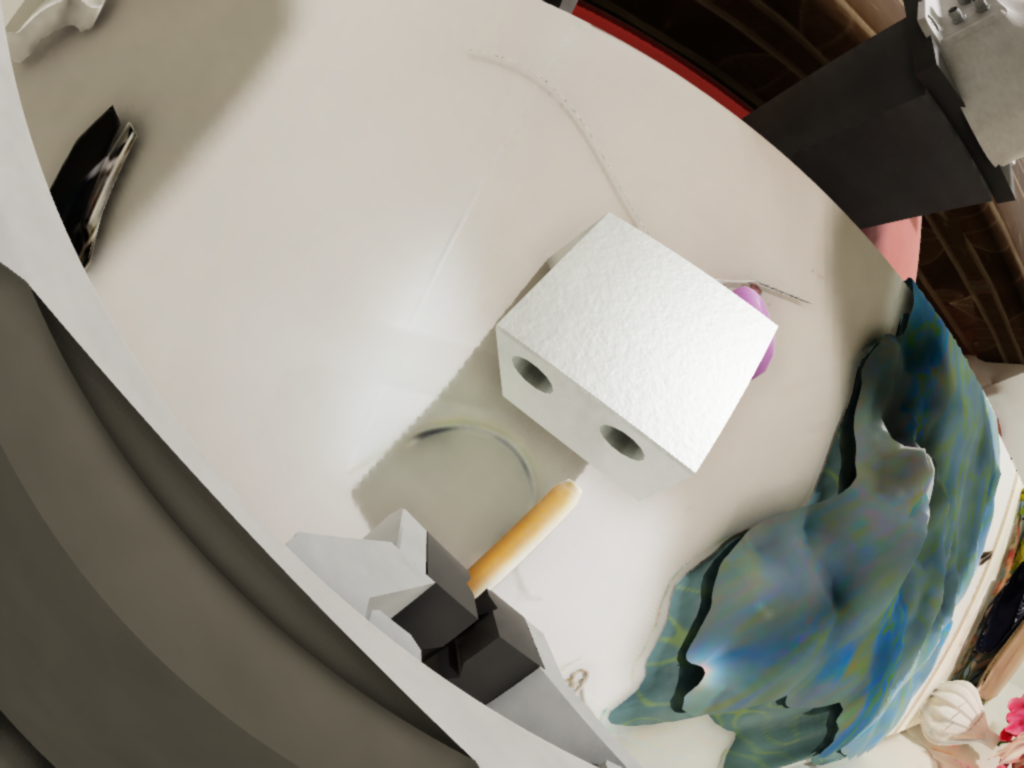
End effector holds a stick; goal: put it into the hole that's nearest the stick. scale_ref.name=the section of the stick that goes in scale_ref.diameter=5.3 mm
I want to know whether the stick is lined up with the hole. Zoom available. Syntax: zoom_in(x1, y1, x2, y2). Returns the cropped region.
zoom_in(400, 370, 710, 680)
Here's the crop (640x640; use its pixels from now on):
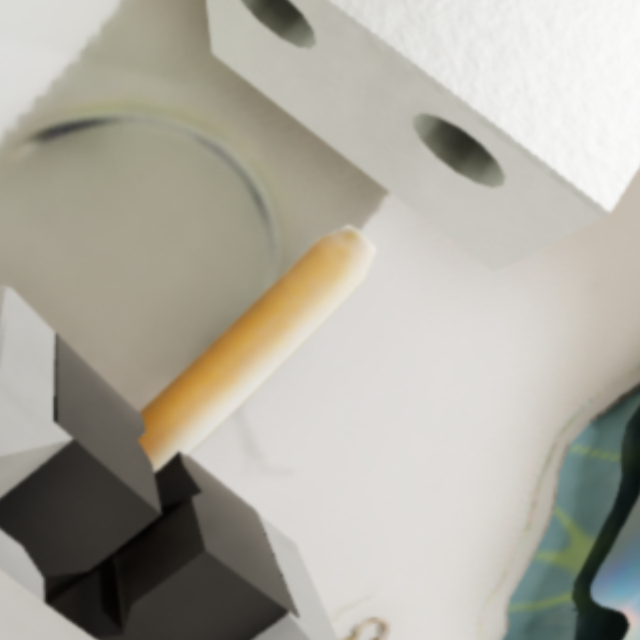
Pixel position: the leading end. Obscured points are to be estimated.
x=362, y=238
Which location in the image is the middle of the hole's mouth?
x=458, y=151
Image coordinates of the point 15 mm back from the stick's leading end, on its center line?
x=230, y=370
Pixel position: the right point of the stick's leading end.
x=381, y=257
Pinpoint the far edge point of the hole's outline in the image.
x=446, y=165
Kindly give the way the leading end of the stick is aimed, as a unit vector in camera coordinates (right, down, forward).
[0.71, -0.66, 0.26]
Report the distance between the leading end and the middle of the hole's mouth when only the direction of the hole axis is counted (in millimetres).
12 mm
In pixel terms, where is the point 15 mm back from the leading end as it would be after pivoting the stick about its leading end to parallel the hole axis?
x=243, y=381
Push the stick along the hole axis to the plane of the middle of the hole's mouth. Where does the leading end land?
x=445, y=131
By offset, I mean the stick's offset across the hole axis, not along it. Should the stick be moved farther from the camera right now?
Yes
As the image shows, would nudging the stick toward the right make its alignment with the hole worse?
No
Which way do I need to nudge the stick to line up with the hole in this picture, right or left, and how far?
Right, 2 mm
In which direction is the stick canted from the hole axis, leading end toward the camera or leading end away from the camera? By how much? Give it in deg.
0°
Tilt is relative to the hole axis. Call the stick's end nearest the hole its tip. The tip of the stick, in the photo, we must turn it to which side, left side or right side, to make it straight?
left
